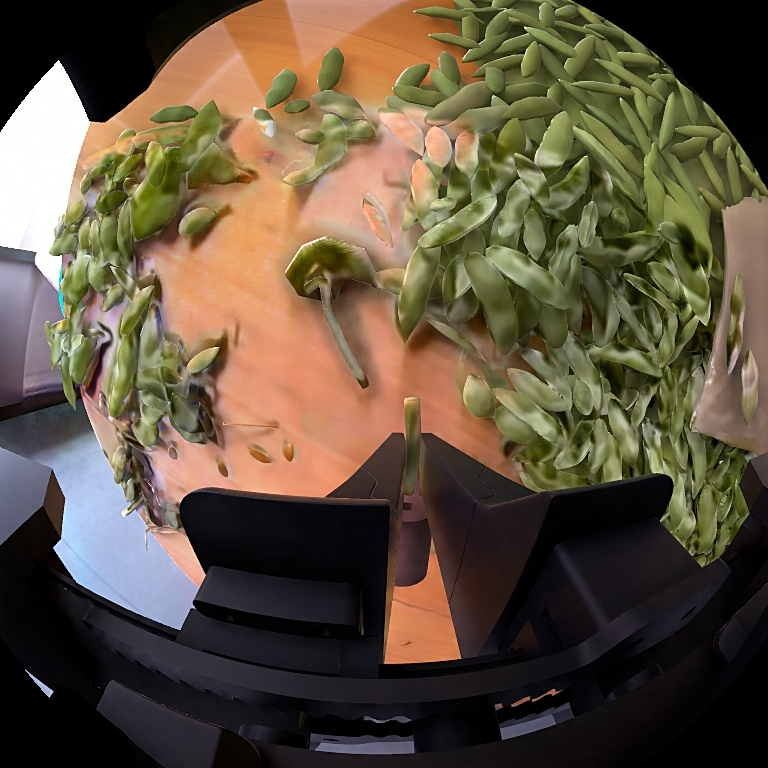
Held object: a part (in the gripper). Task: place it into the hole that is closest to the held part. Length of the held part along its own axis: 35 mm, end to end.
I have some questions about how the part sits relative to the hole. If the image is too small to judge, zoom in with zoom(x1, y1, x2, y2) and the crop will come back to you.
zoom(330, 410, 460, 540)
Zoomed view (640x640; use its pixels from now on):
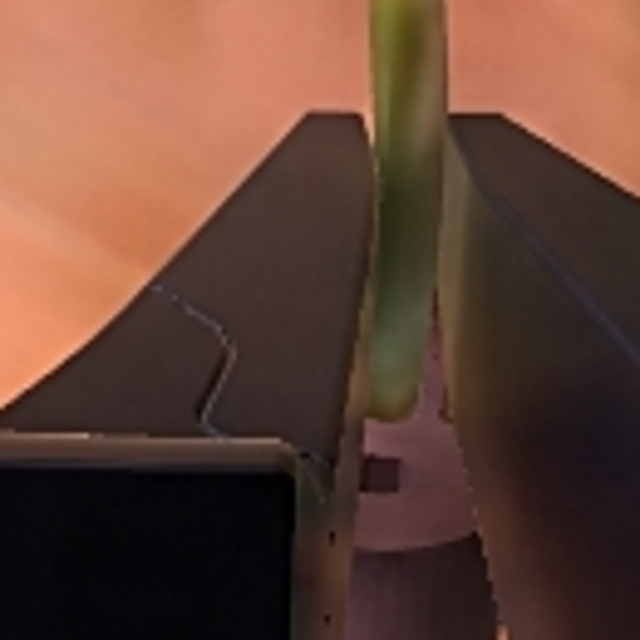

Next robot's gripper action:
Move the part 4.5 mm away from the camera. Then guide it straight in.
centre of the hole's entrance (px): (374, 474)
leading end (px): (384, 407)
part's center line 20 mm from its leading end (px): (397, 151)
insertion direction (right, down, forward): [-0.03, 0.99, 0.15]
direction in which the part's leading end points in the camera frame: [-0.02, 0.99, 0.16]
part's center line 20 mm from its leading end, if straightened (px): (401, 150)
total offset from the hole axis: 4.5 mm
